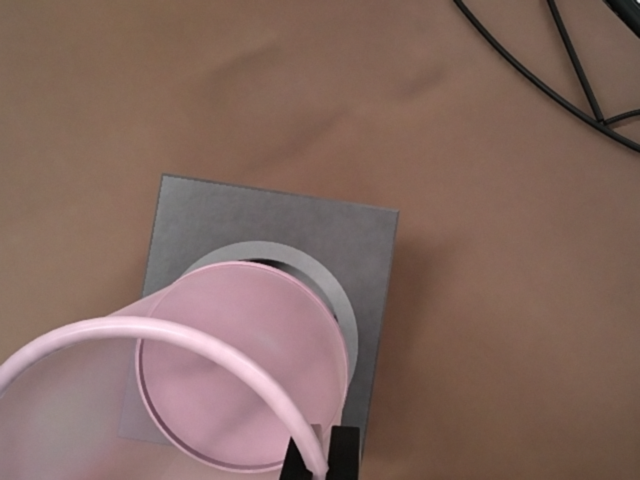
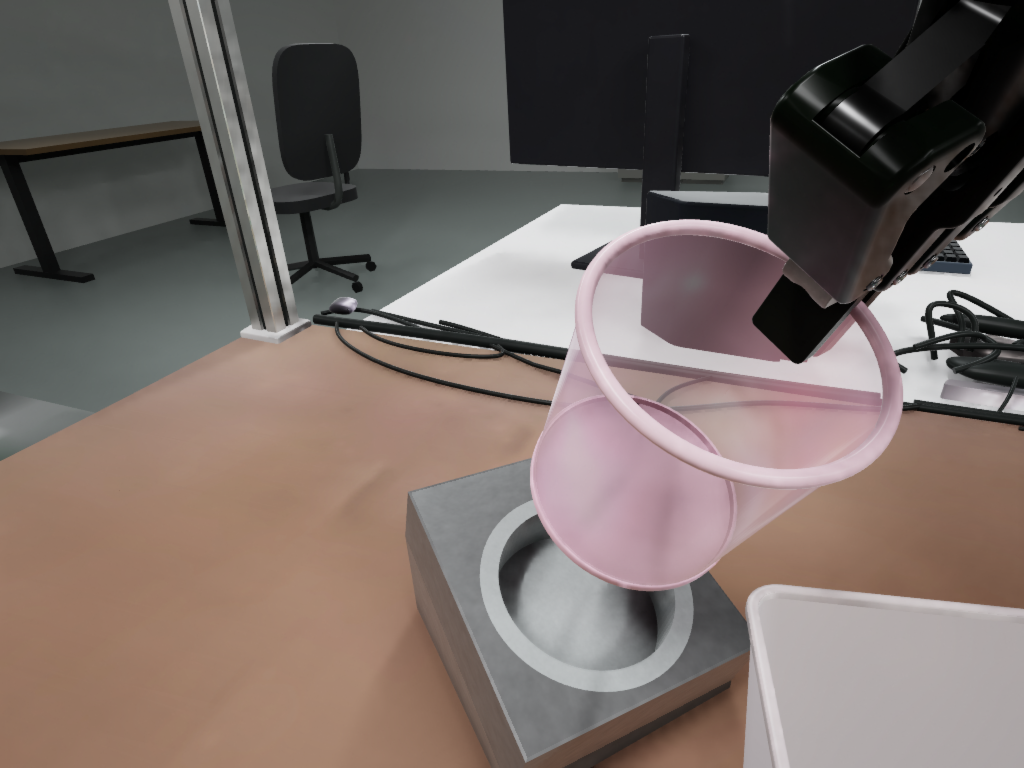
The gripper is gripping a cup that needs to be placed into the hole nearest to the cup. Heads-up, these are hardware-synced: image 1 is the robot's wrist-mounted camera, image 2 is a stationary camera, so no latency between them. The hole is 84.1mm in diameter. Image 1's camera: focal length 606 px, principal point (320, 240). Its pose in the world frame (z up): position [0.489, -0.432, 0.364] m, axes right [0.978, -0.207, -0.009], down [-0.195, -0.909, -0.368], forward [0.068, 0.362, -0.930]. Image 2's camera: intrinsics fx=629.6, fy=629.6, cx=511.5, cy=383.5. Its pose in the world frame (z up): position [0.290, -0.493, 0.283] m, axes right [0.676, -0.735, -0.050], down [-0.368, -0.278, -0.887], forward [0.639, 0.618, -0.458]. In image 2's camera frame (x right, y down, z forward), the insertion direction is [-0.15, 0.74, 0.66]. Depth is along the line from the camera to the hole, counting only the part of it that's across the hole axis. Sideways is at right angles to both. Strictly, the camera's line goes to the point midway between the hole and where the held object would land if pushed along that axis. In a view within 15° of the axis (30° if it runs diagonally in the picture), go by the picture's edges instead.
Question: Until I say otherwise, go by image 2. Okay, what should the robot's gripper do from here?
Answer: Tilt the cup's rear end 6.1° to the left and 12.2° further from the camera, pivoting on its leading end. Shift the cup 2 mm to the left. Then push it straight in.
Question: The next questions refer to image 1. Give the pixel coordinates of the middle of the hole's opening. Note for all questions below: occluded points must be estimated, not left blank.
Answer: (256, 342)
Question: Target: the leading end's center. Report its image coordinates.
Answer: (242, 367)
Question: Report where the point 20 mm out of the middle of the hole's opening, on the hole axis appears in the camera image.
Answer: (252, 347)
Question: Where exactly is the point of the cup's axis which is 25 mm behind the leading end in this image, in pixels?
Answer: (223, 392)
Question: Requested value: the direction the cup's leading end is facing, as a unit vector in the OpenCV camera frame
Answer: [0.12, -0.14, 0.98]
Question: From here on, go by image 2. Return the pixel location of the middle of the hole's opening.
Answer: (587, 580)
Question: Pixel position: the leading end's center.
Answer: (632, 486)
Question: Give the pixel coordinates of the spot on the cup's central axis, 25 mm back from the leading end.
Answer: (653, 456)
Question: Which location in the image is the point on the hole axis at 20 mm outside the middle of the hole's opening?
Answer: (597, 556)
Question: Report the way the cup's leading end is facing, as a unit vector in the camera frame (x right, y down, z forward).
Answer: [-0.15, 0.56, 0.82]
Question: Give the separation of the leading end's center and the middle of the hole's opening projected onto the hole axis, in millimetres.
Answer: 71 mm
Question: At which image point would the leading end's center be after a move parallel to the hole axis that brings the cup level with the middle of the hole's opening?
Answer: (591, 581)
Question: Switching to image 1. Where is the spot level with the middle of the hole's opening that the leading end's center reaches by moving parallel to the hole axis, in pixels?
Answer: (259, 345)
